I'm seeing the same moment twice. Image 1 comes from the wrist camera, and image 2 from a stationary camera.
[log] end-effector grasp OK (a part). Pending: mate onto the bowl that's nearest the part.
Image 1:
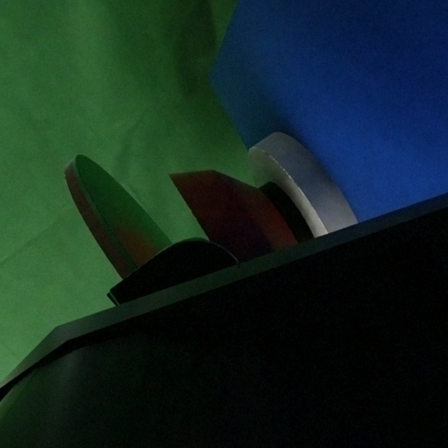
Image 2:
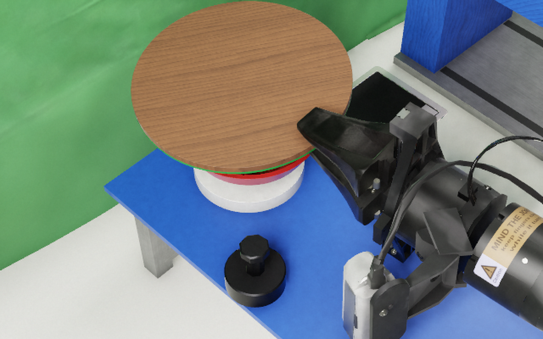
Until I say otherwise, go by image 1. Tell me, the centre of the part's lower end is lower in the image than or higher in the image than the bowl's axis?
higher
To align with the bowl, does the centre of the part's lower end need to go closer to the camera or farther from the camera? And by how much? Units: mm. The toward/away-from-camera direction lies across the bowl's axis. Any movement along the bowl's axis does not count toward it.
closer, 11.3 mm
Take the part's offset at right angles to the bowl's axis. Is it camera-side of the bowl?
No.
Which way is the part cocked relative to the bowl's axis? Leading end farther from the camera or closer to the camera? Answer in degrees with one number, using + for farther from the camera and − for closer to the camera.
-1
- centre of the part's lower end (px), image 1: (177, 270)
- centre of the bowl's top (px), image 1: (223, 263)
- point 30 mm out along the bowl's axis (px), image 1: (175, 293)
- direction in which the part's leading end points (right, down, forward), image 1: [0.78, -0.60, -0.15]
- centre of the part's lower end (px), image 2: (242, 84)
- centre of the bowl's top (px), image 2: (249, 122)
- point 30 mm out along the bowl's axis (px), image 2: (248, 92)
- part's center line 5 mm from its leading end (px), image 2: (241, 80)
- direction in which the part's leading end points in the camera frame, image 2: [0.06, 0.59, 0.81]
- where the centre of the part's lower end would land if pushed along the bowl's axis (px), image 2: (243, 108)
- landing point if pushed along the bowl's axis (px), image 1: (214, 247)
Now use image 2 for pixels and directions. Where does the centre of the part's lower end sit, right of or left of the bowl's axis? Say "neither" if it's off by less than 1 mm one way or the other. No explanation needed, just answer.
left
